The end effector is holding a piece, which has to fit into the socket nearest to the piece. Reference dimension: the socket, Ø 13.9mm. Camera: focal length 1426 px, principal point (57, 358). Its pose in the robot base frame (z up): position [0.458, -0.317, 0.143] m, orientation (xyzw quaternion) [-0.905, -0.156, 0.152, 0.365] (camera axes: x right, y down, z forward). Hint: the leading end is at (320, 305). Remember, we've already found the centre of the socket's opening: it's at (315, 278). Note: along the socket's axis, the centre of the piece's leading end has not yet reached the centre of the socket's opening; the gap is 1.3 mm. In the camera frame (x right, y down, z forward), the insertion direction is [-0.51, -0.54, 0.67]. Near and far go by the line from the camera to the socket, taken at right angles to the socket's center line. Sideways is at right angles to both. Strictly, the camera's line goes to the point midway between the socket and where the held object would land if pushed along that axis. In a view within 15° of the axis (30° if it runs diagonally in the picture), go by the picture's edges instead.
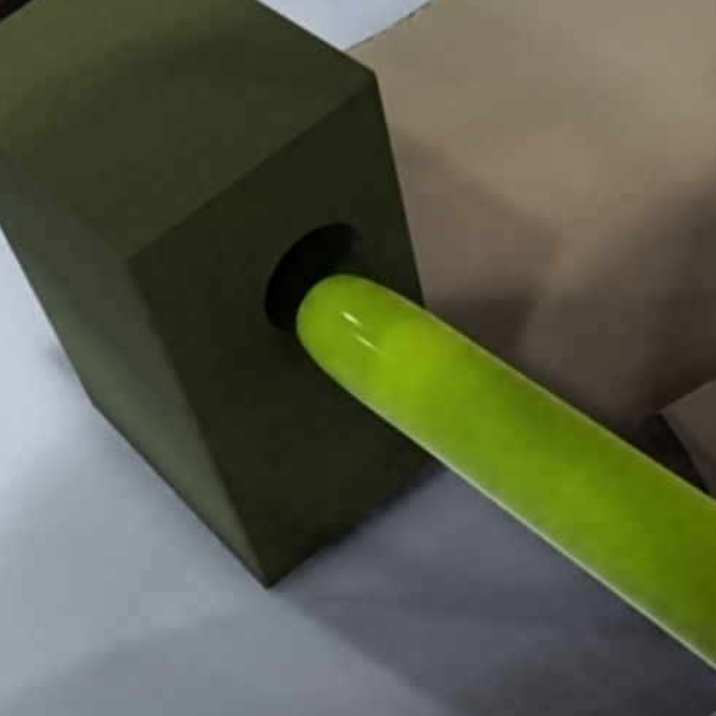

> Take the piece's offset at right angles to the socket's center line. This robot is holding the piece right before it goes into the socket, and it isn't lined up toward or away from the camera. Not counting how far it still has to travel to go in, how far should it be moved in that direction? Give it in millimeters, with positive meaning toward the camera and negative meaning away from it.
+2 mm
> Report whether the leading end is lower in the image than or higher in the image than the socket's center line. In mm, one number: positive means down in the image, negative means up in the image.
2
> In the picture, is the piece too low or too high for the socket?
It's too low in the picture.
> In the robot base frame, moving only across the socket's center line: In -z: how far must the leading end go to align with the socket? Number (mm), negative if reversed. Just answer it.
-3
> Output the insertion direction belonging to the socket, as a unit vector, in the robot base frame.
[-0.81, 0.58, 0.00]
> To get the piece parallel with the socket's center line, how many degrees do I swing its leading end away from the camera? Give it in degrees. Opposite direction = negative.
1.8
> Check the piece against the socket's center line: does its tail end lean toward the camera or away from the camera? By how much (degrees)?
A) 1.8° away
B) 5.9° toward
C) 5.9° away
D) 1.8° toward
A
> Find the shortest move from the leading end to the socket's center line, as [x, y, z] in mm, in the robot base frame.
[0.2, 0.3, 2.9]
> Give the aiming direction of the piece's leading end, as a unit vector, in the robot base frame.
[-0.85, 0.53, -0.01]
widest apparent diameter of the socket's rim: 127 px
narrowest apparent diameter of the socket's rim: 75 px
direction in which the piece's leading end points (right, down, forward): [-0.56, -0.50, 0.66]
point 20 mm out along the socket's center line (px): (439, 376)
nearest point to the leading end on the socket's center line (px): (322, 284)
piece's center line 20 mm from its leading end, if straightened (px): (444, 405)
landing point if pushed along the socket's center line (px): (313, 299)
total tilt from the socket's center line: 3.9°
